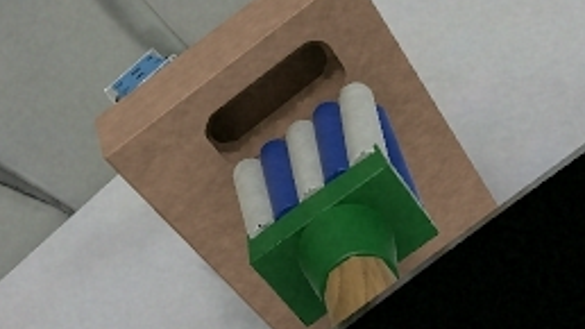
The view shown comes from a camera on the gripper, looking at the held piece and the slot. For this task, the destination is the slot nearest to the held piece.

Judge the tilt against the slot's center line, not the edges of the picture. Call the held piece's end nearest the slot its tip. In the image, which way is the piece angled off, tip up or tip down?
Tip down
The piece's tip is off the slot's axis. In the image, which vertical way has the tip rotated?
Down
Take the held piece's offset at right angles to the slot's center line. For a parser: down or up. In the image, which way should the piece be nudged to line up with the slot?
up
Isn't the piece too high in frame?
No
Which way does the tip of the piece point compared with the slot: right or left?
Right
